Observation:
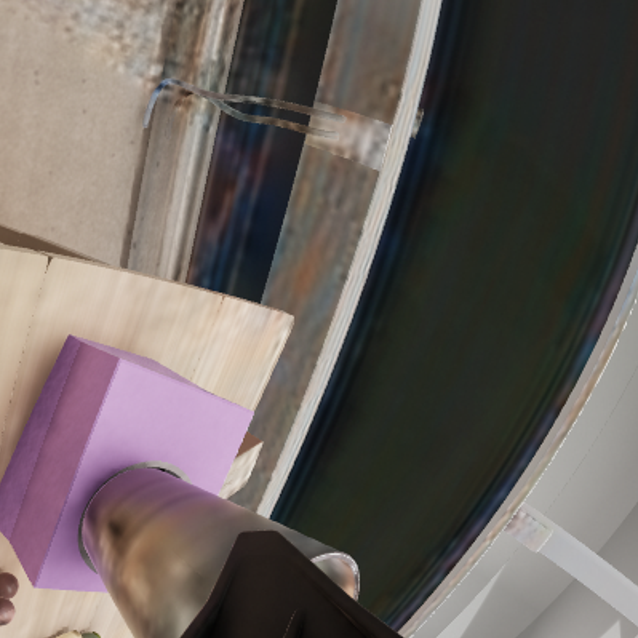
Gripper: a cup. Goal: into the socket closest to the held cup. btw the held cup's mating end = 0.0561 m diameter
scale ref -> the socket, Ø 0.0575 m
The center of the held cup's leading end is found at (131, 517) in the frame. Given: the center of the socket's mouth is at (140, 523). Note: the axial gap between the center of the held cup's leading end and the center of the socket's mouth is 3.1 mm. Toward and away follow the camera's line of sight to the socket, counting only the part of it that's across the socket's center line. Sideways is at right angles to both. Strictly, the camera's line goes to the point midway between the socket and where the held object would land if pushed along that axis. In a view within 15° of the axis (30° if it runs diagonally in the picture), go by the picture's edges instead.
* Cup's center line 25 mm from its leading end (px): (160, 545)
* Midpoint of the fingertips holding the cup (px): (264, 542)
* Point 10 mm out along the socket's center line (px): (151, 533)

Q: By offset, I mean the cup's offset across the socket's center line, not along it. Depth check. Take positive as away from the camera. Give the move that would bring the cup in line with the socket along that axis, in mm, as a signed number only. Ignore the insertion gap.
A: +9.2

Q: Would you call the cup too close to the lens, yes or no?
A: Yes

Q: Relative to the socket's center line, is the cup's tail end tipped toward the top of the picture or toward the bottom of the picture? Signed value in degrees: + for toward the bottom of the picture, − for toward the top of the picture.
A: -1

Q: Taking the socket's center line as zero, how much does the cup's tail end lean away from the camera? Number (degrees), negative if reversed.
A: 1

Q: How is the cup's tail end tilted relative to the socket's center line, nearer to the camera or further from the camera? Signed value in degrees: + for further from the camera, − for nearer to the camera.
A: 1
